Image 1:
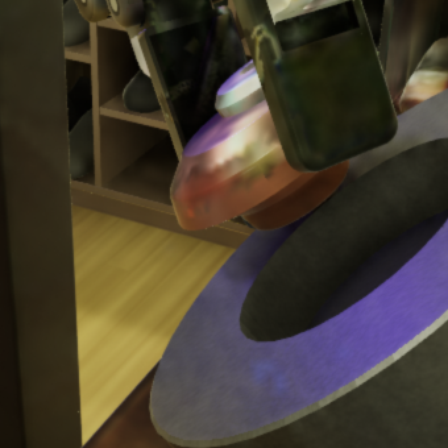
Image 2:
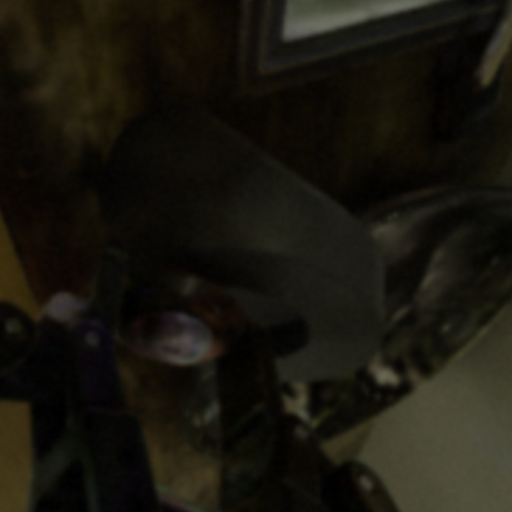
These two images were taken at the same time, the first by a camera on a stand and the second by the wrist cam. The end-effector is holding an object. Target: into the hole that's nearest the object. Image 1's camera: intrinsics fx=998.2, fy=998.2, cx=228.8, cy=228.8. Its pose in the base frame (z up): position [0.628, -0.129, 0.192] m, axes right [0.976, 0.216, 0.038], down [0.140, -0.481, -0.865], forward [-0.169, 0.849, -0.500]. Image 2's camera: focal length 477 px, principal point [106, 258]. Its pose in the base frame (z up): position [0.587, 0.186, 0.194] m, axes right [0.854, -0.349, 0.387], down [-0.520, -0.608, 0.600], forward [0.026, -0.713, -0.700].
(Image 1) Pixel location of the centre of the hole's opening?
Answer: [352, 235]

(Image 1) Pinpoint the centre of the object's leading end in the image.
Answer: [303, 196]

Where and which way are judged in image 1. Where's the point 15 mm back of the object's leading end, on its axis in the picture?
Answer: [262, 140]

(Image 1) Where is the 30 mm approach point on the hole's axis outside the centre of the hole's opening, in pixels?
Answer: [244, 108]

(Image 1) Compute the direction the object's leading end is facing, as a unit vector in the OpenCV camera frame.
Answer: [0.58, 0.76, 0.29]

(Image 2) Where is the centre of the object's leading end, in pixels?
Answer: [175, 284]

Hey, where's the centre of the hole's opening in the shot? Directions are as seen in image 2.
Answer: [234, 325]

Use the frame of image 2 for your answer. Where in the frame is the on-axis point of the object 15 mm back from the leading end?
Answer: [168, 322]

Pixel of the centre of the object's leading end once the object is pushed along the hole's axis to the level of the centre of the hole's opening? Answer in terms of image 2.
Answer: [176, 279]

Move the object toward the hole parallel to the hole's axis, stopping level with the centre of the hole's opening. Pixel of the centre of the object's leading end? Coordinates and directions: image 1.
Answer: [310, 204]

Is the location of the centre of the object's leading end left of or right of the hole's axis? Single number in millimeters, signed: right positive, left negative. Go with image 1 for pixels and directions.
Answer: -2.3

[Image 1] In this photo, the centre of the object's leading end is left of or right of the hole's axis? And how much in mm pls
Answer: 2.3 mm left

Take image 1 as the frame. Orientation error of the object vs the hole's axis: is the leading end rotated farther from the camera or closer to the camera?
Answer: farther

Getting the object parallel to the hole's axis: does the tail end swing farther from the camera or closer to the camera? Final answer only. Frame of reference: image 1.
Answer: farther

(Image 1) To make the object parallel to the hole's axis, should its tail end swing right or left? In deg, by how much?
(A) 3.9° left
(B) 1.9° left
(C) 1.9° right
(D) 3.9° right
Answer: A

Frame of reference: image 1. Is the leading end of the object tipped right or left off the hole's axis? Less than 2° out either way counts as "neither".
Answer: left

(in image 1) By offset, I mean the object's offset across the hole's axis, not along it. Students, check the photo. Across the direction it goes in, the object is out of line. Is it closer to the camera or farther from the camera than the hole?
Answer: Farther

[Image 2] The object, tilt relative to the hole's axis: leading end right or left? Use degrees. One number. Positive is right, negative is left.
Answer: -4.2

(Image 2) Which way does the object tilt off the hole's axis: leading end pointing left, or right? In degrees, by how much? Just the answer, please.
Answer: 4.2° left
